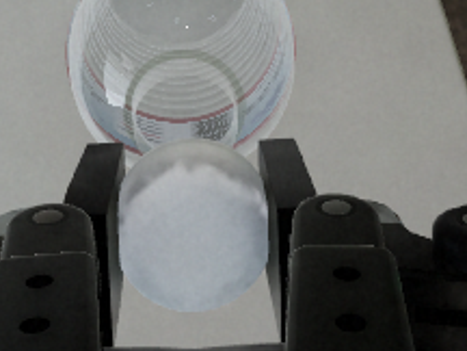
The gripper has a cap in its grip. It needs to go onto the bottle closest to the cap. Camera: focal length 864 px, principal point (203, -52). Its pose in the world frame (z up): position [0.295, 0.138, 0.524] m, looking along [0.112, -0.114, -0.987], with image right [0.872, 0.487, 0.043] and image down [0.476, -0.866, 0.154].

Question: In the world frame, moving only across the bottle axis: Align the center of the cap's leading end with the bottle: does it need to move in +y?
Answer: yes
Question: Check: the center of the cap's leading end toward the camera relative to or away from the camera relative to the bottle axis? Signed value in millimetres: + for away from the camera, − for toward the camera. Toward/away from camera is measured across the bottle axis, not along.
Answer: 6.7
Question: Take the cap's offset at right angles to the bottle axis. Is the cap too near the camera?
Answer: No
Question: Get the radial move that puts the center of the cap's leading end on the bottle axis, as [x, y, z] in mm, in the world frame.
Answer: [-3.8, 5.5, 0.0]
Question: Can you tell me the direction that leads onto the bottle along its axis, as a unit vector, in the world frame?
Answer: [0.00, 0.00, -1.00]
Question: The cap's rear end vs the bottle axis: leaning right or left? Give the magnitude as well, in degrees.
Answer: left, 1 deg
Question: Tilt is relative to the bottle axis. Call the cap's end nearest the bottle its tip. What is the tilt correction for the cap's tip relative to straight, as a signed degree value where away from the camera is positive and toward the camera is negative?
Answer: -4°
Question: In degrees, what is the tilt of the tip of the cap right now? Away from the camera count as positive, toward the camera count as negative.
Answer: +4°
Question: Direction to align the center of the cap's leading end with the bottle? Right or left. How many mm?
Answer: left, 0.2 mm
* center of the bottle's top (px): (185, 125)
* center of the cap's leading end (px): (192, 212)
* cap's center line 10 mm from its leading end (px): (193, 235)
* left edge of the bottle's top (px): (132, 129)
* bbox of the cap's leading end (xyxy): [115, 136, 269, 286]
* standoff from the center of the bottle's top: 26.5 mm
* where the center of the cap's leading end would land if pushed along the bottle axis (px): (188, 155)
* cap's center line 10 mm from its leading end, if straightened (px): (194, 238)
